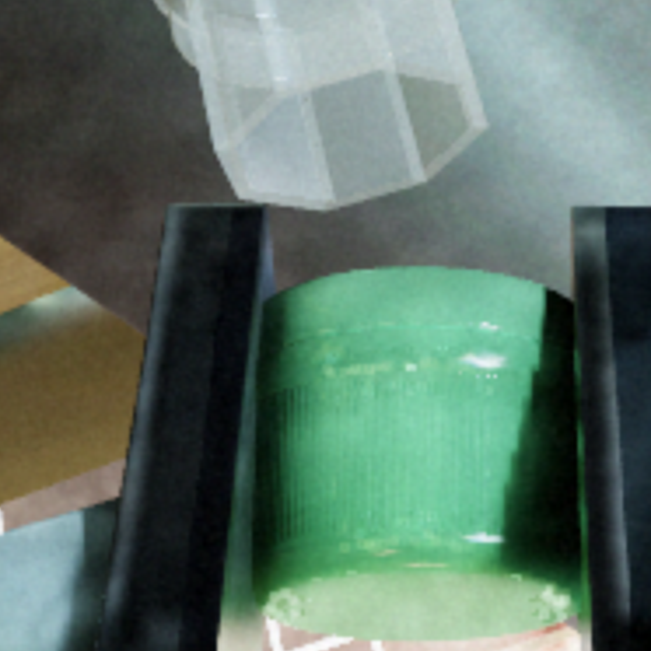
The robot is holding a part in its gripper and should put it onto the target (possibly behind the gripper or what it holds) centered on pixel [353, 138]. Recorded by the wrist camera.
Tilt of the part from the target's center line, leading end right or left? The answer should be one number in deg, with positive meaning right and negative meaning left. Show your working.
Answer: Leading end at [417, 326]
10 mm back along its center line: [418, 463]
If it were straight, that would be at [449, 455]
The difference has a component of 32.5 px left
At about 14.14 px/mm, that's 32.5 / 14.14 = 2.3 mm
Its tail end leans asin(2.3 / 10) = 13° that way, so its leading end points right
Final answer: 13
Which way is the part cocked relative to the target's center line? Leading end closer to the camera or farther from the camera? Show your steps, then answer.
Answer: If it were straight, the part would be seen about 66° from end-on
It's seen about 71° from end-on
Its tail end leans 71 - 66 = 5° farther from the camera, so its leading end points closer to the camera
Final answer: closer
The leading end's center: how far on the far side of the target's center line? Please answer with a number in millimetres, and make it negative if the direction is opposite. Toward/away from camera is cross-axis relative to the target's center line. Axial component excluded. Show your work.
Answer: Leading end at [417, 326], target at [353, 138]
Gap along the axis ≈ 11.3 mm
Pushed straight on, it lands at [383, 191]
Its miss has a component of 59.1 px farther from the camera
Scale that way ≈ 6.42 px/mm
Offset = 59.1 / 6.42 = 9.2 mm
Final answer: 9.2
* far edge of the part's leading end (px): [432, 380]
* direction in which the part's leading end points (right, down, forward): [0.00, -0.83, 0.55]
